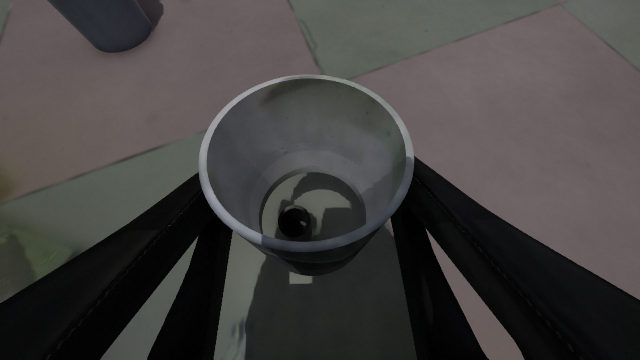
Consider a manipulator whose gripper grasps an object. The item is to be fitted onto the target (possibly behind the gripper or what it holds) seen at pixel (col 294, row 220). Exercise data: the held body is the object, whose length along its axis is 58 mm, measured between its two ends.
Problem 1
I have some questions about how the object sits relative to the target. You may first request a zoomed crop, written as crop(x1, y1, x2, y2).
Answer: crop(230, 150, 400, 320)
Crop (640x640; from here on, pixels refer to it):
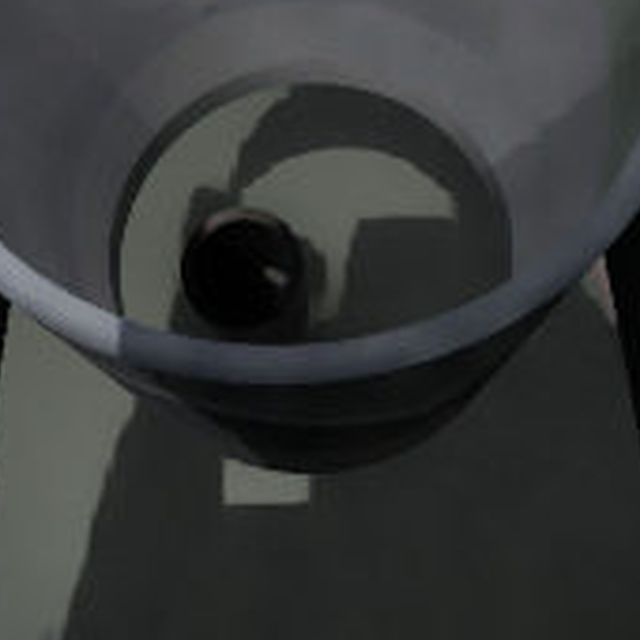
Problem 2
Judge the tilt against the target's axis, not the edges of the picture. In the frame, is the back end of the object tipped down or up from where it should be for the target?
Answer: up
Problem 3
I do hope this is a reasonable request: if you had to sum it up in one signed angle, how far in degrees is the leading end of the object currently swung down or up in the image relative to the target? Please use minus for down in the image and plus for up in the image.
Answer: -6°
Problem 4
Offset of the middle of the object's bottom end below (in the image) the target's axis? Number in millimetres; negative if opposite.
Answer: 0.7
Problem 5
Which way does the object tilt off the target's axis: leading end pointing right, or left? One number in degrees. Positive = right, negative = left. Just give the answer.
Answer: 0
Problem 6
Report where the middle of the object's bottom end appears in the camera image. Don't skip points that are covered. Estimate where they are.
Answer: x=313, y=249
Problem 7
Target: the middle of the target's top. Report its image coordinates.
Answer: x=241, y=265
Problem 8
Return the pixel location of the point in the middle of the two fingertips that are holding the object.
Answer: x=303, y=58
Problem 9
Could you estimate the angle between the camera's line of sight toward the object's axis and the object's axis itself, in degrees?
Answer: 19 deg
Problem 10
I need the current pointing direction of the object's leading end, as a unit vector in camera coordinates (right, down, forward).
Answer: [0.00, 0.47, 0.88]
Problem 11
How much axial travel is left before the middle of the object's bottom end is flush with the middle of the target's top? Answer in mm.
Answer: Hard to tell from nearly end-on: about 7 to 20 mm. A side view would help.
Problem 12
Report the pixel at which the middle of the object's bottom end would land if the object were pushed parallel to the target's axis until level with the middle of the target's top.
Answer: x=315, y=270
